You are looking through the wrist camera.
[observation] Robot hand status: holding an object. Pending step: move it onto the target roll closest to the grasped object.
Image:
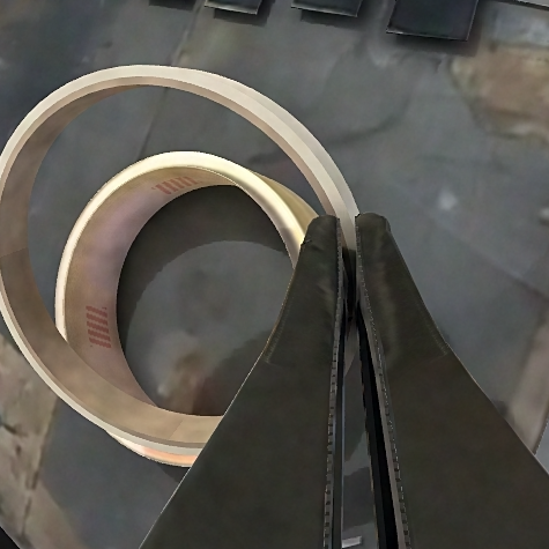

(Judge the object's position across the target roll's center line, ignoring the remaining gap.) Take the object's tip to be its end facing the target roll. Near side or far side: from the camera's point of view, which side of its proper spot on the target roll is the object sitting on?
Near side
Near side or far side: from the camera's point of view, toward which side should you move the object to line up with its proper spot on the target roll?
Far side
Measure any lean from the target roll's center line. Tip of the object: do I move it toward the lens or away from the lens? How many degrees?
Toward the lens, 14°
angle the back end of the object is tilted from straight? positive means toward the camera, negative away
+14°
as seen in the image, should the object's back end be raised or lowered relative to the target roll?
it should be raised.
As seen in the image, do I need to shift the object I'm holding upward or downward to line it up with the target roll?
downward
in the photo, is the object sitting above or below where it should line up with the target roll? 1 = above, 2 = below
1
